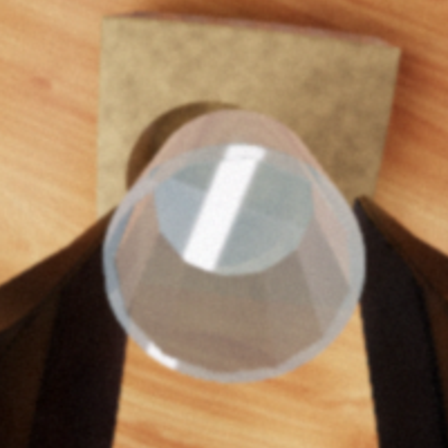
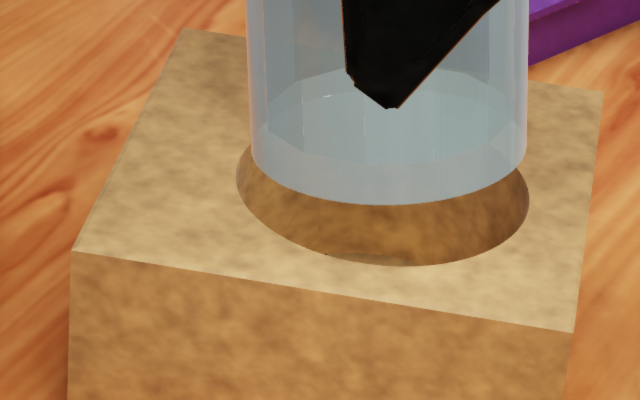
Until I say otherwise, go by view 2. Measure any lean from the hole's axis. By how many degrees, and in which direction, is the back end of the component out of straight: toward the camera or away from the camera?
5°, away from the camera
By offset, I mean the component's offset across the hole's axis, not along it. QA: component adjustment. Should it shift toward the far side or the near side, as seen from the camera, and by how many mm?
Near side, 8 mm
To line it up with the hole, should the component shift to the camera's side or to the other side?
the camera's side
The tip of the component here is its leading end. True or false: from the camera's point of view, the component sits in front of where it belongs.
False
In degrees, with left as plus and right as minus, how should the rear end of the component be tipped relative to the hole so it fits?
-7°
